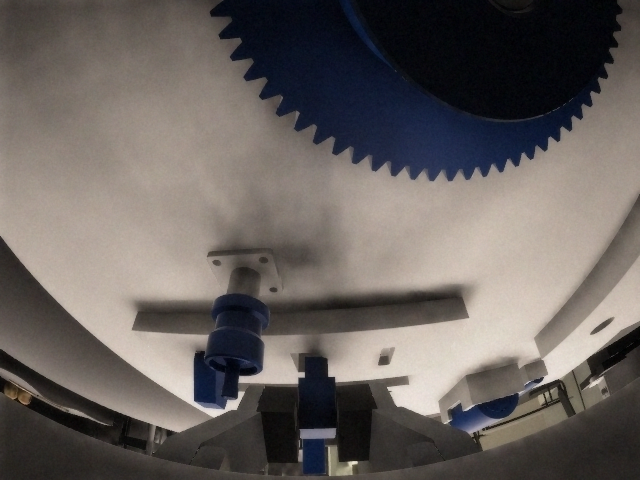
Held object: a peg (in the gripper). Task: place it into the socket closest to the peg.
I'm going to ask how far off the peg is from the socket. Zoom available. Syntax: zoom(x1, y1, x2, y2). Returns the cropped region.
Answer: zoom(230, 310, 380, 460)
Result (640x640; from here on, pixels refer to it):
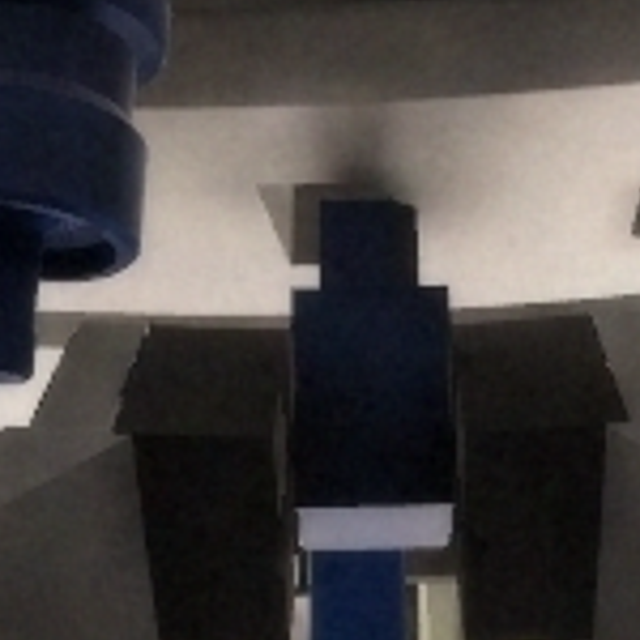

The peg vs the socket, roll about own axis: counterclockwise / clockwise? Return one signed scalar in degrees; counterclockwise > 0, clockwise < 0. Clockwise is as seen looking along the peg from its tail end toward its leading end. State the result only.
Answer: -5

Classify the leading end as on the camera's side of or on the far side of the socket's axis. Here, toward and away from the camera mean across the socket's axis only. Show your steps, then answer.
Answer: Leading end at (368, 237), socket at (335, 228)
Gap along the axis ≈ 2.0 mm
Pushed straight in, it lands at (368, 216)
Its miss has a component of 12.1 px towards the camera
Scale that way ≈ 4.18 px/mm
Offset = 12.1 / 4.18 = 2.9 mm
So: camera's side

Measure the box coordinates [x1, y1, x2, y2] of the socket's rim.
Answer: [259, 183, 401, 266]

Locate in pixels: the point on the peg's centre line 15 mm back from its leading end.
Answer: (372, 405)

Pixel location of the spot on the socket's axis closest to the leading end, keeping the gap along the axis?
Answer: (335, 249)
